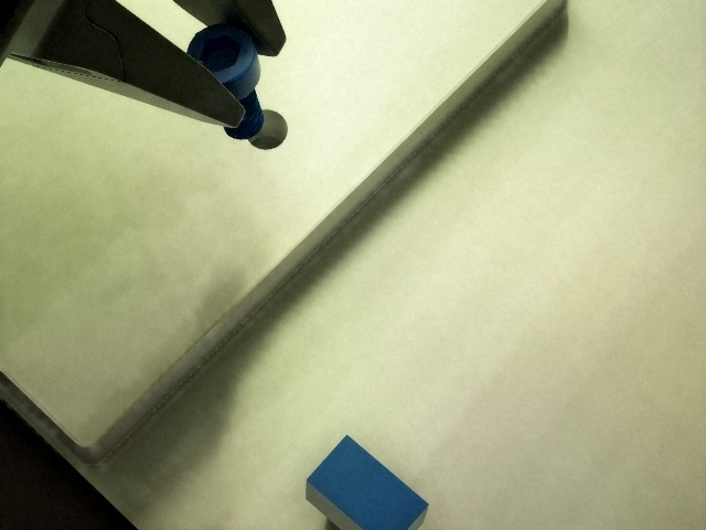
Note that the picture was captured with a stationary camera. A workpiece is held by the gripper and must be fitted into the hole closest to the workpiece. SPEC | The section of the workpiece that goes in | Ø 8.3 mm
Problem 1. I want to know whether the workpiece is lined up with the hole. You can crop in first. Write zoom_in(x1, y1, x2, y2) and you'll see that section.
zoom_in(90, 0, 380, 290)
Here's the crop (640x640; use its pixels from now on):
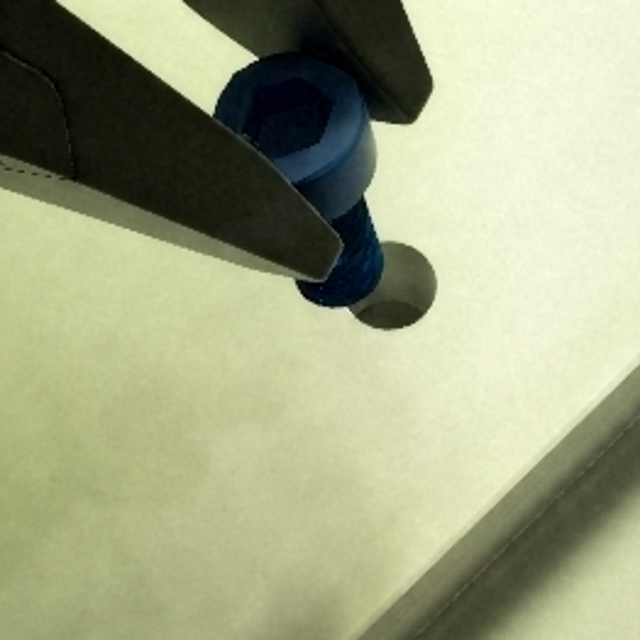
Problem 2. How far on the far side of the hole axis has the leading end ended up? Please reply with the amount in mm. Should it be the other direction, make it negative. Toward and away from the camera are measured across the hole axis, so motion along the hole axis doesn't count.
-8
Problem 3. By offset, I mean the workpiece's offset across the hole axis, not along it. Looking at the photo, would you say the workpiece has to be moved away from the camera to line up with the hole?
Yes
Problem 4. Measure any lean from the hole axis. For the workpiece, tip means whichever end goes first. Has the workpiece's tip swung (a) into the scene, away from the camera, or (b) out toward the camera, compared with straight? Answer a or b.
b
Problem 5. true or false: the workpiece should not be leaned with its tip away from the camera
false
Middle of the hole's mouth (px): (388, 285)
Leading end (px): (339, 268)
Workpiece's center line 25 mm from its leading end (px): (293, 135)
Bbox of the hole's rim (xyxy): [341, 242, 436, 328]
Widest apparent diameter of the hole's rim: 95 px
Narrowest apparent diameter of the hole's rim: 86 px
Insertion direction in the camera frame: [-0.03, 0.33, 0.94]
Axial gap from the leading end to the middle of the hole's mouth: 24 mm
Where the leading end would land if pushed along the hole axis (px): (345, 368)
